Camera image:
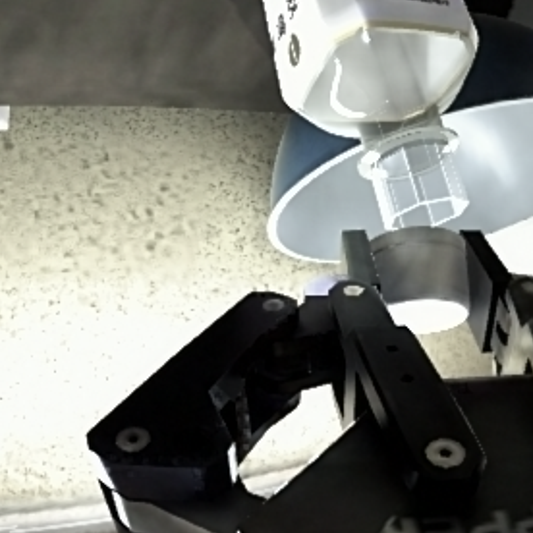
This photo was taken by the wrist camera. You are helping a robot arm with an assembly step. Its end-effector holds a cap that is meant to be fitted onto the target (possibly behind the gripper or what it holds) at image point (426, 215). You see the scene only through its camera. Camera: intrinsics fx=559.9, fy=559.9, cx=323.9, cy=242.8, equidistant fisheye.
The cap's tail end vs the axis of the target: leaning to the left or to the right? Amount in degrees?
Left, 8.6 deg
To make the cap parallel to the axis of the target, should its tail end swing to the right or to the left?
Right
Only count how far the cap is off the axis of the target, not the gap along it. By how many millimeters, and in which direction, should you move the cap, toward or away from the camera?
3.1 mm toward the camera
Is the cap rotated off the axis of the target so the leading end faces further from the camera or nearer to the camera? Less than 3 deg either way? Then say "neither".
Further
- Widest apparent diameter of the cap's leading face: 104 px
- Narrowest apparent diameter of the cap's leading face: 45 px
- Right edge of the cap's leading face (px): (465, 243)
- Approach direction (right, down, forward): [-0.21, -0.93, 0.29]
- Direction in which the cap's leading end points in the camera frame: [-0.01, -0.89, 0.45]
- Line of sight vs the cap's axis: 64.3 deg
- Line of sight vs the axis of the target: 73.0 deg
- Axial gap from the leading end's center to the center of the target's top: 8.4 mm
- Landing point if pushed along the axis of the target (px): (406, 224)
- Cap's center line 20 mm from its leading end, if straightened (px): (430, 313)
